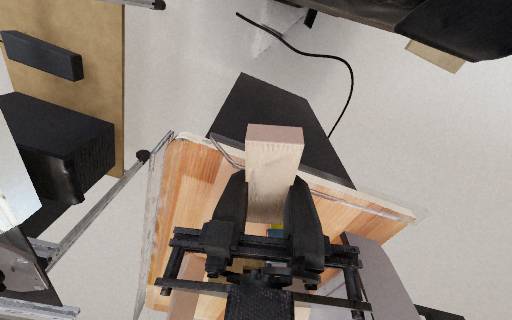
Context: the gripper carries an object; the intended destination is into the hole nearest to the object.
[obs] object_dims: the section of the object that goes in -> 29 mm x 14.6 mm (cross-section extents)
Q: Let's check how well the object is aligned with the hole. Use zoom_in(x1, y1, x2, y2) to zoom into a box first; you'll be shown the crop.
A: zoom_in(180, 50, 420, 290)
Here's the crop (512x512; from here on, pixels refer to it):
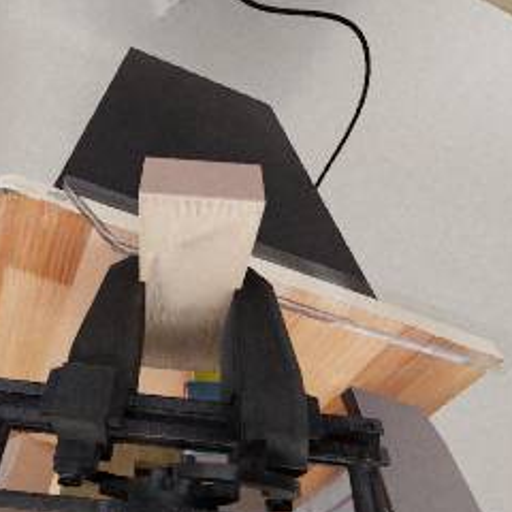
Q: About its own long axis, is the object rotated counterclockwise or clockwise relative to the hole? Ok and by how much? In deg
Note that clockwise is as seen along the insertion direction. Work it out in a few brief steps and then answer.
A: Across its leading end, its midline runs from (143, 351) to (216, 357)
Matched to the hole, that would run from (143, 351) to (216, 356)
So it's rolled about 1° clockwise
Final answer: Clockwise, 1°
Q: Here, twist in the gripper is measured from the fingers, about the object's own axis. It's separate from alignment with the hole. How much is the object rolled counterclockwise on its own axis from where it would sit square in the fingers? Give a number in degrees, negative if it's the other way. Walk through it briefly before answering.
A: Across its leading end, its midline runs from (143, 351) to (216, 357)
Square in the fingers, that would run from (143, 350) to (216, 357)
So it's rolled about 1° counterclockwise
Final answer: 1
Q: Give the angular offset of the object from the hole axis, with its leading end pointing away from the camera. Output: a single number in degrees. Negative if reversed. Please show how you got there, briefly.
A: If it were straight, the object would be seen about 29° from end-on
It's seen about 27° from end-on
Its tail end leans 29 - 27 = 2° towards the camera, so its leading end points away from the camera
Final answer: 2
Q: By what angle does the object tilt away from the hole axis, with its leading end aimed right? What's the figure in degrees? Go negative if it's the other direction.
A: -1
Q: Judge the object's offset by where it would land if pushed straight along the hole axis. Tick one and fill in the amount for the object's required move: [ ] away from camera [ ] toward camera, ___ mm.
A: Toward camera, 21.7 mm
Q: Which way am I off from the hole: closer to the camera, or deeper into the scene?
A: Deeper into the scene.
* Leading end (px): (179, 354)
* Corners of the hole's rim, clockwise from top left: (134, 459), (194, 463), (194, 500), (131, 496)
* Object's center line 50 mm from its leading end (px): (188, 277)
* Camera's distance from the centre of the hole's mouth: 25.2 cm
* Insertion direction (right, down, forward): [-0.01, 0.70, 0.71]
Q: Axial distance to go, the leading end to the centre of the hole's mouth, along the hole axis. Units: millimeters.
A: Unclear from nearly end-on: roughly 74 to 100 mm. A side view would settle it.
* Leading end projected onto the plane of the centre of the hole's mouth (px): (172, 436)
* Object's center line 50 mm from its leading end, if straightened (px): (186, 274)
